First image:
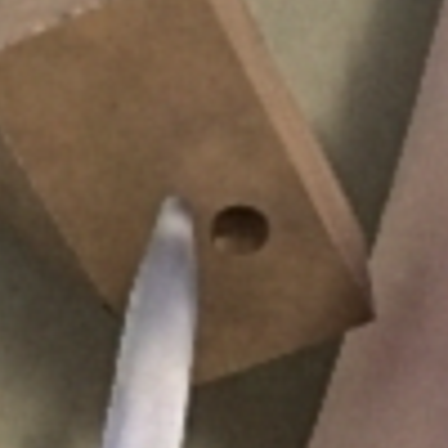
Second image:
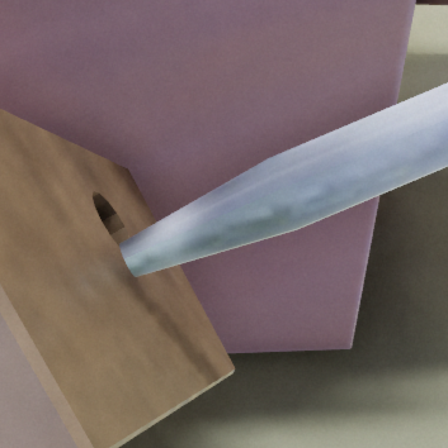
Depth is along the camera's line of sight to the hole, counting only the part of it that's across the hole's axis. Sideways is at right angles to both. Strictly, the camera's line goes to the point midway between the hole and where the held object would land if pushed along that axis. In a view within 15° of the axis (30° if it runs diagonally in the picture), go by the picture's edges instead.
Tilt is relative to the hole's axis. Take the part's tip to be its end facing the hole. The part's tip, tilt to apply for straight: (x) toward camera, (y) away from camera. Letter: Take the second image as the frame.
y

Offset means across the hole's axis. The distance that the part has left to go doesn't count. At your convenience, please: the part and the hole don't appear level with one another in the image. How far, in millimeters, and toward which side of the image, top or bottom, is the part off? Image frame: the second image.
Toward the bottom, 3.4 mm

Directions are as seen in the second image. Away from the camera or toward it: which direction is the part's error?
Toward the camera.

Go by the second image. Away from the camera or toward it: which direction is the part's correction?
Away from the camera.

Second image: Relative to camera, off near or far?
Near

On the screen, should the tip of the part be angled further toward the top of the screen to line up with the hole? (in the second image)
No

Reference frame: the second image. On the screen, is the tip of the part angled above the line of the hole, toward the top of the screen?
Yes

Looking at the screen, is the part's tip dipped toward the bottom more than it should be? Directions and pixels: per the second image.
No
